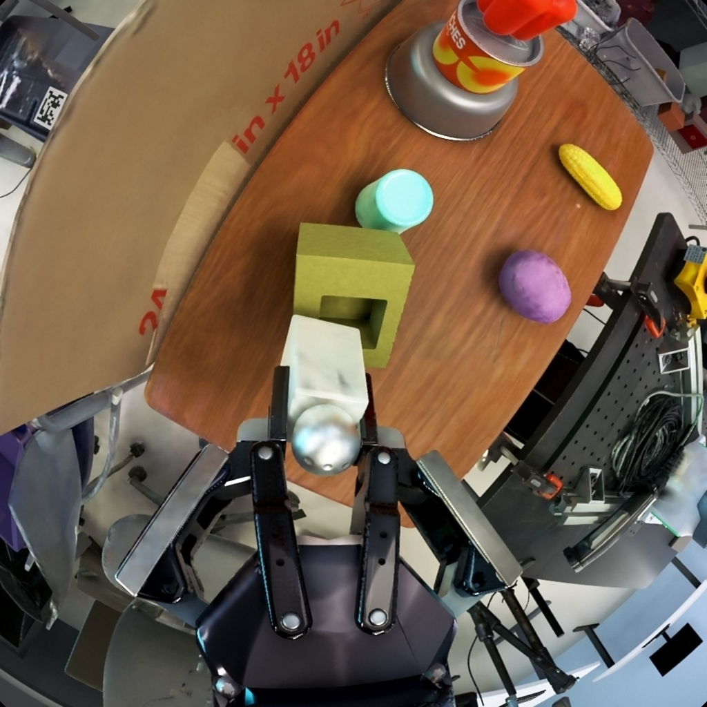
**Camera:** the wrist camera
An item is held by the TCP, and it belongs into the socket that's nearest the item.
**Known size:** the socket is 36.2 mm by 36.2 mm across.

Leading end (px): [318, 350]
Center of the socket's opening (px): [350, 324]
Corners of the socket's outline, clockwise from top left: [321, 294], [388, 299], [375, 349], [316, 346]
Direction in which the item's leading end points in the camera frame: [-0.12, -0.52, 0.85]
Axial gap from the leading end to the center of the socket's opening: 17.8 mm
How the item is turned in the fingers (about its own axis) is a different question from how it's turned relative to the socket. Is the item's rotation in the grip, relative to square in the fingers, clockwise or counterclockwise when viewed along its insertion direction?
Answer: Clockwise
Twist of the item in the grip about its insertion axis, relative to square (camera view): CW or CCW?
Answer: CW
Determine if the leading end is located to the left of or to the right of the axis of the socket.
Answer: Left
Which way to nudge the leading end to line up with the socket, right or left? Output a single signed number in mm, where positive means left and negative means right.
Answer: -18.7
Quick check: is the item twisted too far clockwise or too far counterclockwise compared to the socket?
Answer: clockwise
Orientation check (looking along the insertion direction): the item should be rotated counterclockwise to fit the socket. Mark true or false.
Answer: True
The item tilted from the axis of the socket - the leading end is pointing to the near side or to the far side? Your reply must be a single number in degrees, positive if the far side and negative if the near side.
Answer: 11
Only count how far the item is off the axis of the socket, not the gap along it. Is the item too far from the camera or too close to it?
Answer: Too far from the camera, by 1.7 mm.
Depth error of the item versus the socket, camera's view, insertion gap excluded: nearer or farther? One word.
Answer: farther
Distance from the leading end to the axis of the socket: 18.8 mm
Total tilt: 11°
